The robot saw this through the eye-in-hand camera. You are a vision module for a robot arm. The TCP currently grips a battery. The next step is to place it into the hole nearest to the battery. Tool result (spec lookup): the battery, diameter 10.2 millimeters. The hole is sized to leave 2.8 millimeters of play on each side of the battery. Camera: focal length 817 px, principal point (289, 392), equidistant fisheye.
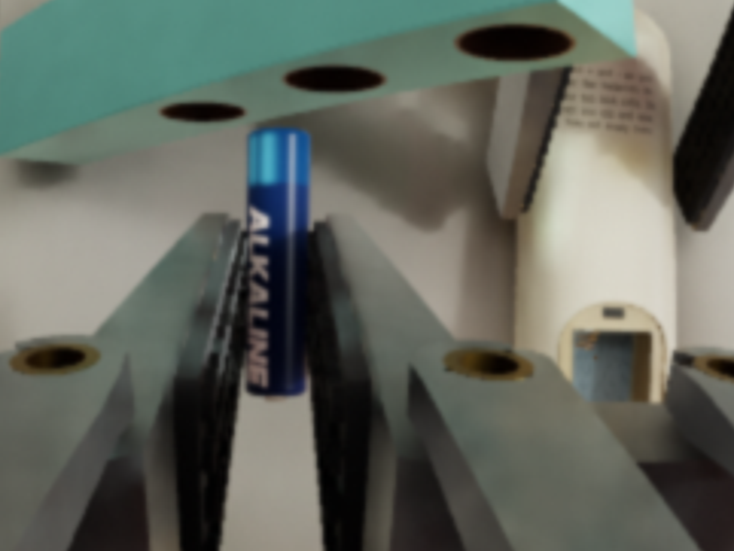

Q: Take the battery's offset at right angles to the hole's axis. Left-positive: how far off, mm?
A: 9 mm
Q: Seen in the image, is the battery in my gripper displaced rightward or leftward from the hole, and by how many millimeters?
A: Leftward, 9 mm
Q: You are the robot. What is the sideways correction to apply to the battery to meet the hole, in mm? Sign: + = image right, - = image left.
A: +9 mm
